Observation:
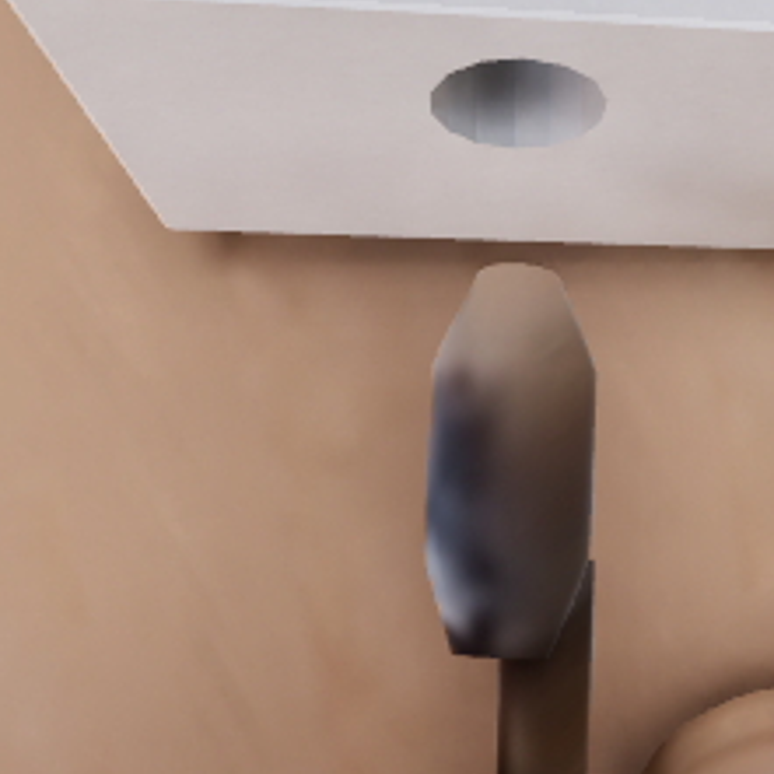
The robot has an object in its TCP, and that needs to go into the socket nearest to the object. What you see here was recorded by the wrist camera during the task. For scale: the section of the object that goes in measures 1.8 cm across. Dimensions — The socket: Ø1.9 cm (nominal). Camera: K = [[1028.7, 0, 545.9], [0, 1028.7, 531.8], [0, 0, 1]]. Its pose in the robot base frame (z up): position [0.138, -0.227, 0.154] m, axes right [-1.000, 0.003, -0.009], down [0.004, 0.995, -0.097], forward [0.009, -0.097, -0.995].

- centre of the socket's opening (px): (518, 107)
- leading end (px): (518, 276)
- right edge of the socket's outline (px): (607, 108)
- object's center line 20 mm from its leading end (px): (512, 458)
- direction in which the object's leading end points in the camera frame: [0.03, -1.00, 0.07]
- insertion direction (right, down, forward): [0.00, -1.00, 0.10]
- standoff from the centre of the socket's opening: 17.4 mm
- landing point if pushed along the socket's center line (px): (518, 124)
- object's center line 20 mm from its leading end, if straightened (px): (518, 457)

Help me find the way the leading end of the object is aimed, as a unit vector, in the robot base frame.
[-0.03, -1.00, 0.03]

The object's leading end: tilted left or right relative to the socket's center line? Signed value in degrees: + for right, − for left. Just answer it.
+2

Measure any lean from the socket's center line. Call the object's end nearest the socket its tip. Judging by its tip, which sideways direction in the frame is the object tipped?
Right

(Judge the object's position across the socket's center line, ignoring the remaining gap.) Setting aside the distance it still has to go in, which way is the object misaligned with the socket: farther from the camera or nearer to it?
Farther

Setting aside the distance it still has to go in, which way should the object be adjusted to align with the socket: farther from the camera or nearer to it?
Nearer

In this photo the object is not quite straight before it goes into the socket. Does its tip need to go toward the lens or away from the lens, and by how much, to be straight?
Away from the lens, 2°

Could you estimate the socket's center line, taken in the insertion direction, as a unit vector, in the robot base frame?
[0.00, -1.00, 0.00]
